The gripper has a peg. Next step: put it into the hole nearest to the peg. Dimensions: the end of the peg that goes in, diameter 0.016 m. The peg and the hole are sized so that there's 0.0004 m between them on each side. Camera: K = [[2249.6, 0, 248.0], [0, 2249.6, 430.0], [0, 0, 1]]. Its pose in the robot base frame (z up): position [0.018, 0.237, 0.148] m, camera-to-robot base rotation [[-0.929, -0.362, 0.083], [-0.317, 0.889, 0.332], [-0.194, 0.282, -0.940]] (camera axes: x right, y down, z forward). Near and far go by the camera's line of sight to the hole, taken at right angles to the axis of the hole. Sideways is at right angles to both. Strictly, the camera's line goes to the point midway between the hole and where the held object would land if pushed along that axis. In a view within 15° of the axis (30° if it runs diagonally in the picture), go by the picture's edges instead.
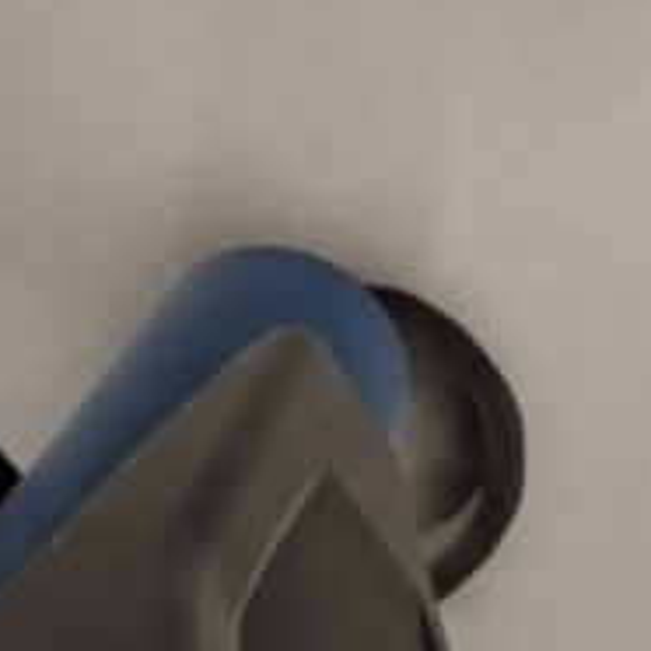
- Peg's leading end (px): [274, 375]

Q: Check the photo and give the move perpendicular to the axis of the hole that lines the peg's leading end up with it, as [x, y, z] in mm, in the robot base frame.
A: [-5.4, 6.0, 0.0]

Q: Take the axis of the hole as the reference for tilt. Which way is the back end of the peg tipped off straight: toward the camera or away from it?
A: The back end is tipped away from the camera.

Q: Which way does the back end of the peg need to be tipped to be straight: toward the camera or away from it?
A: The back end needs to be tipped toward the camera.
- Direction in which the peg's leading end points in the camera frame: [0.22, -0.37, 0.90]
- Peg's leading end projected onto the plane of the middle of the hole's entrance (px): [301, 336]

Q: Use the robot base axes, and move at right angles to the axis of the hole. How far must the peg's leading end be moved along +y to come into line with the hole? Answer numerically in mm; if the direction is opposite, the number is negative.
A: 6.0
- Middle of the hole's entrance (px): [350, 454]

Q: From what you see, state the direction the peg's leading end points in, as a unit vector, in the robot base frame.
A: [0.00, -0.10, -0.99]
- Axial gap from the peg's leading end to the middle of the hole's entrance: 9.2 mm

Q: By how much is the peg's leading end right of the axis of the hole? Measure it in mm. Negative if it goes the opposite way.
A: -6.4

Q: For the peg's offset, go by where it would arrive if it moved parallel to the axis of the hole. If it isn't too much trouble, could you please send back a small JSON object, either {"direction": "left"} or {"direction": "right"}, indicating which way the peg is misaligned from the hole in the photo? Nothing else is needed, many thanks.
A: {"direction": "left"}
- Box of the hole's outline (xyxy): [216, 321, 486, 584]
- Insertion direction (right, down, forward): [0.19, -0.28, 0.94]

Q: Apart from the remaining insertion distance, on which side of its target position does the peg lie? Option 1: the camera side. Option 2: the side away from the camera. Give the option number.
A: 1

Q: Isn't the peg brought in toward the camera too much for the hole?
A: Yes
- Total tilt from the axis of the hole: 6°
